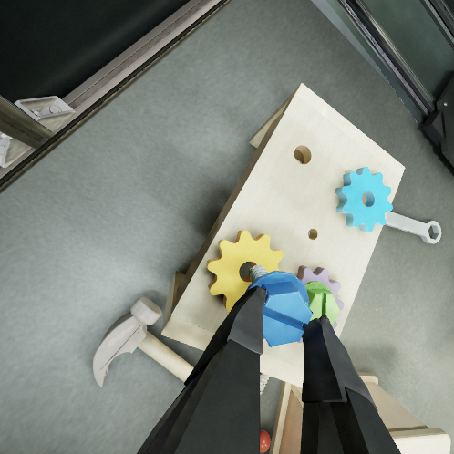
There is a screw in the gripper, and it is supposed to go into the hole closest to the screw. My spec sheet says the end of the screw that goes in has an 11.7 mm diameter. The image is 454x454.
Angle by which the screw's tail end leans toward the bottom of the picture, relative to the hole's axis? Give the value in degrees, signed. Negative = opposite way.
8
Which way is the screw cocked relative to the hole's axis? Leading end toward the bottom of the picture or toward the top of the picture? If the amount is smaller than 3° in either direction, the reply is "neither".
Up
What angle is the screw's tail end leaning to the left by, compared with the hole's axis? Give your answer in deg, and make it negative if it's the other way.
5
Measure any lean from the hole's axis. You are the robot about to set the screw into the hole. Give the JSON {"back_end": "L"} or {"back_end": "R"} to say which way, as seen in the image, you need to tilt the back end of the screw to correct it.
{"back_end": "R"}
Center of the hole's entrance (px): (248, 271)
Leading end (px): (256, 273)
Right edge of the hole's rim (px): (258, 270)
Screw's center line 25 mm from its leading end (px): (266, 288)
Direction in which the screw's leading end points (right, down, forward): [-0.26, -0.08, 0.96]
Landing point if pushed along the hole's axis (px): (255, 272)
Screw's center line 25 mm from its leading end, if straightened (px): (270, 282)
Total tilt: 10°
